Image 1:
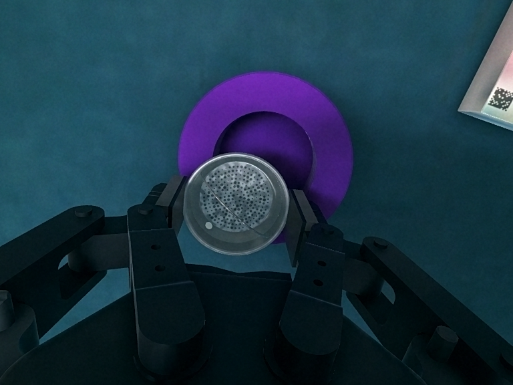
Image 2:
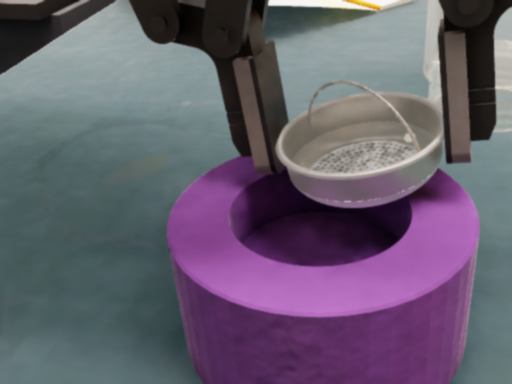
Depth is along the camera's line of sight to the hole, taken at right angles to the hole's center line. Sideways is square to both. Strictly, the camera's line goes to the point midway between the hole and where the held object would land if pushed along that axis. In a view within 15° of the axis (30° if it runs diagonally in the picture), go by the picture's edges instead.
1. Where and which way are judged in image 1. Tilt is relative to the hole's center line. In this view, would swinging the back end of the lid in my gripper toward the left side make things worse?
No
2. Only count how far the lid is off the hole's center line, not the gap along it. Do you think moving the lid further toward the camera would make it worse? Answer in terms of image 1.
No
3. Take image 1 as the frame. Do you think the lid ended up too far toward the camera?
No
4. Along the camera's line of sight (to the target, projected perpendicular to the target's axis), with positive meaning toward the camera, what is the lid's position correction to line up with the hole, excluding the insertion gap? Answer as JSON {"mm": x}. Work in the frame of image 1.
{"mm": 21.0}
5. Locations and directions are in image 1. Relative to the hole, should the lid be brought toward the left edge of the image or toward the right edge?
It should be brought toward the right edge.
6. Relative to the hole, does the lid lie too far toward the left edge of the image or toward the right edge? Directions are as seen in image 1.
It lies too far toward the left edge.
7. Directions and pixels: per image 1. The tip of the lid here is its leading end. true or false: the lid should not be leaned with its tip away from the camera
true
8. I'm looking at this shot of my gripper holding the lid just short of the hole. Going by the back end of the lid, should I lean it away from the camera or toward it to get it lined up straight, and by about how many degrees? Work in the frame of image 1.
Away from the camera, 4.6°
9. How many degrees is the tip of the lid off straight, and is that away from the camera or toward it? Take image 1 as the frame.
4.6°, away from the camera
